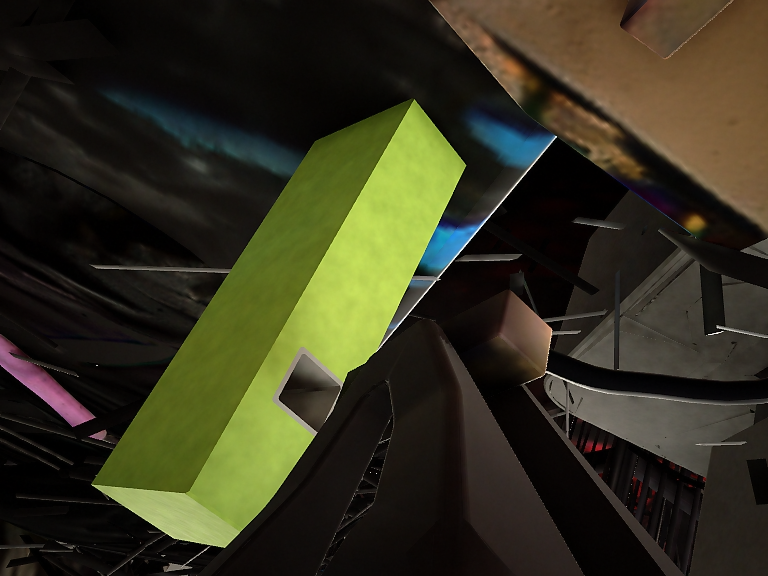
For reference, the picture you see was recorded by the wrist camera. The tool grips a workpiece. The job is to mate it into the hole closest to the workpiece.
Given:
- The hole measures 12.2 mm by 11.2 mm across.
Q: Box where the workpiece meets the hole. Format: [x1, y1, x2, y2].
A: [230, 186, 620, 576]
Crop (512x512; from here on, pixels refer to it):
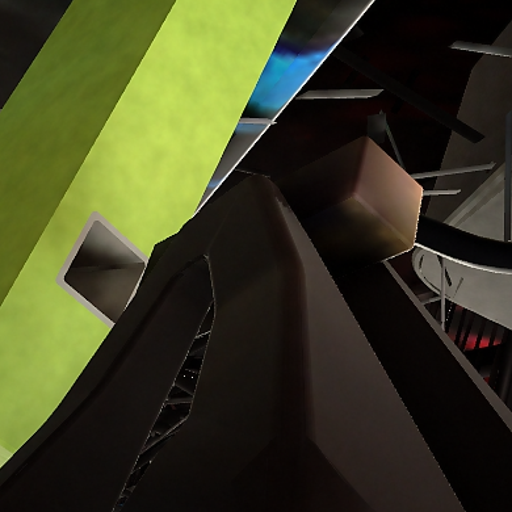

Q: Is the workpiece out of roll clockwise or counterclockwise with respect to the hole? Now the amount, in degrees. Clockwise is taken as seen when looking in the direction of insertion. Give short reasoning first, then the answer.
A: Across its leading end, its midline runs from (142,269) to (198,313)
Matched to the hole, that would run from (142,270) to (198,312)
So it's rolled about 2° clockwise
So: clockwise, 2°

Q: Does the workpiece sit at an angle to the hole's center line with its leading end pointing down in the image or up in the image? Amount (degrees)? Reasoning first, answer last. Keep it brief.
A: Leading end at (171,291)
30 mm back along its center line: (325,220)
If it were straight, that would be at (337,284)
The difference has a component of 65.1 px up in the image
At about 8.26 px/mm, that's 65.1 / 8.26 = 7.9 mm
Its tail end leans asin(7.9 / 30) = 15° that way, so its leading end points down in the image
So: down, 15°

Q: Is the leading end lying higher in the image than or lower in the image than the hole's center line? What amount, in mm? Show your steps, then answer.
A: Leading end at (171,291), hole at (106,271)
Gap along the axis ≈ 13.9 mm
Pushed straight in, it lands at (109,294)
Its miss has a component of 23.3 px down in the image
Scale that way ≈ 6.65 px/mm
Offset = 23.3 / 6.65 = 3.5 mm
So: lower, 3.5 mm

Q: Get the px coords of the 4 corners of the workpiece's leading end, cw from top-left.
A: (153,242), (207,286), (189,342), (131,298)

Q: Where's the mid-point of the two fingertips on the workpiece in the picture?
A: (272,226)

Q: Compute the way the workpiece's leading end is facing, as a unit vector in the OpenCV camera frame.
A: [-0.65, 0.40, 0.65]

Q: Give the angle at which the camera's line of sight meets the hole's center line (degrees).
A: 39°

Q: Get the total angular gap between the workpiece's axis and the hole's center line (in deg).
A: 15°
